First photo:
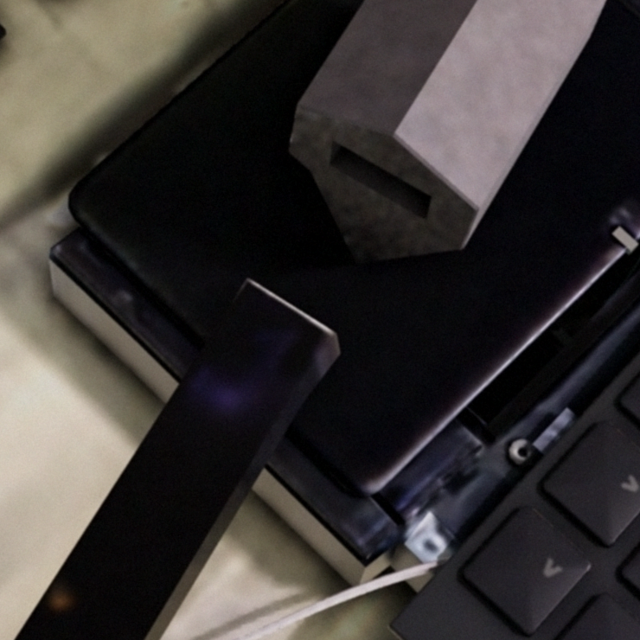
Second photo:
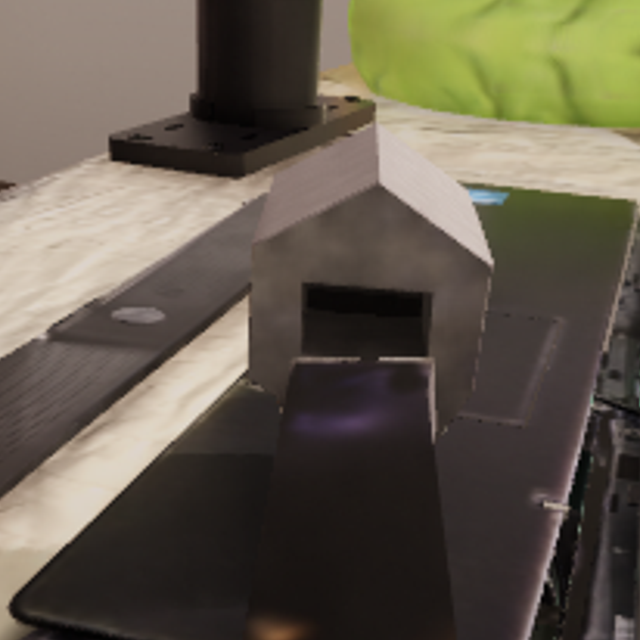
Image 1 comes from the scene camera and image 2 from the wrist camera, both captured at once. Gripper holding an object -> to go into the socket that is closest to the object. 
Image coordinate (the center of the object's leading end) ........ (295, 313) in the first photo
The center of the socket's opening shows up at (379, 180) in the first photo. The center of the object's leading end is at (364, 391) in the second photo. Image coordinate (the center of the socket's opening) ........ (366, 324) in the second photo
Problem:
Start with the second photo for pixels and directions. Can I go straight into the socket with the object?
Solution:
No. Twist the object 7° clockwise, as seen from its tail end. Then slide it straight in.
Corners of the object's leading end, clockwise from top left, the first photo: (247, 277), (342, 329), (343, 348), (250, 297)
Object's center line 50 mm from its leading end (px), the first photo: (120, 589)
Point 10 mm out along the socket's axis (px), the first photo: (348, 231)
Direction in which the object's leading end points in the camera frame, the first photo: [0.51, -0.79, 0.34]
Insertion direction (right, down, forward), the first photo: [0.50, -0.78, 0.37]
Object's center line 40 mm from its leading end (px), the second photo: (359, 566)
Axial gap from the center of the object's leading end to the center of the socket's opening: 26.1 mm
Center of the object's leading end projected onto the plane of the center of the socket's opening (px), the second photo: (364, 322)
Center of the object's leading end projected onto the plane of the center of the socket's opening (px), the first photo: (379, 179)

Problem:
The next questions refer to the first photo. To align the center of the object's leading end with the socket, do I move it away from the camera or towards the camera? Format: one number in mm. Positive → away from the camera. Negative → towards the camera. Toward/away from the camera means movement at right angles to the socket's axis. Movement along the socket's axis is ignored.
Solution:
+0.2
